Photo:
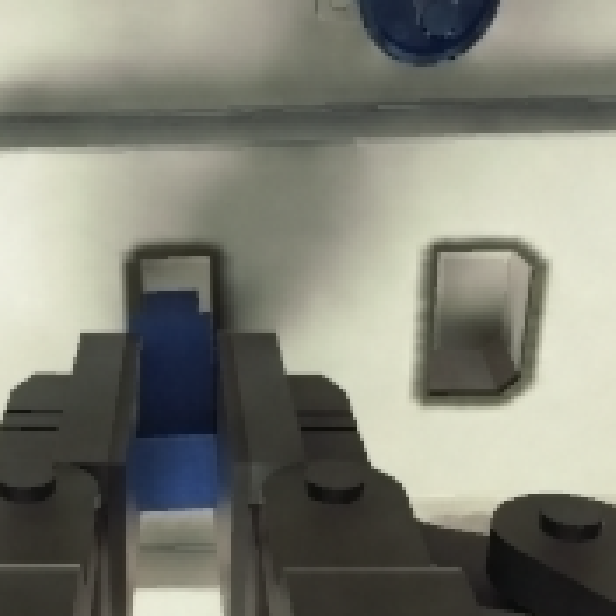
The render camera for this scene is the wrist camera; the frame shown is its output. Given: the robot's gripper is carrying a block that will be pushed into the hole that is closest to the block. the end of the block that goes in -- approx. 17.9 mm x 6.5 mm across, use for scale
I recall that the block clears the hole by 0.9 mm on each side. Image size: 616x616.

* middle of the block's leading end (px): [177, 354]
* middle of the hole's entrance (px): [178, 331]
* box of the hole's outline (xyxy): [141, 258, 213, 399]
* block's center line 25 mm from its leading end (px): [177, 467]
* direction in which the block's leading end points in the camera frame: [0.03, -0.53, 0.85]
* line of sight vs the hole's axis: 28 degrees
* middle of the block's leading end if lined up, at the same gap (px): [178, 344]
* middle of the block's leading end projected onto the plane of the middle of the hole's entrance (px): [178, 342]
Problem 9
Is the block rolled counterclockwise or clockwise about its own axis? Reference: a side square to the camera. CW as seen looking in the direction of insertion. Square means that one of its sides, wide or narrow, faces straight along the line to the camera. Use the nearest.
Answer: counterclockwise
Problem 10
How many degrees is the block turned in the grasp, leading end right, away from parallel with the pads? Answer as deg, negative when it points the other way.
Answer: 0
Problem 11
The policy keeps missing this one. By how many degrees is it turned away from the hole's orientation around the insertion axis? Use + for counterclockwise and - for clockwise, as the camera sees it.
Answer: 4°
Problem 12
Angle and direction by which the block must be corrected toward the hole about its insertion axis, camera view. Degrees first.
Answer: 4° clockwise
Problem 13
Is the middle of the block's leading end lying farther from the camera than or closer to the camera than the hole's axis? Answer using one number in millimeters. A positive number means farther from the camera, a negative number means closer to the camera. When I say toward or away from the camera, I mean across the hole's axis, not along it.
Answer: 1.5
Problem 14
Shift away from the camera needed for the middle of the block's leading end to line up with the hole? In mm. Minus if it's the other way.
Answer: -1.5
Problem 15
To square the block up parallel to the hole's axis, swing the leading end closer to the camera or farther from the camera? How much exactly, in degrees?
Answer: closer, 1 degree
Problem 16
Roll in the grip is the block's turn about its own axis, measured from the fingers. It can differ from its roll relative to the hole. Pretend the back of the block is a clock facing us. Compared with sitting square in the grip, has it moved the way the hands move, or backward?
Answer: It has moved backward, 5°.
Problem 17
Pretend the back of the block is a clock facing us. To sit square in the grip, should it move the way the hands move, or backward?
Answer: It should move the way the hands move, 5°.
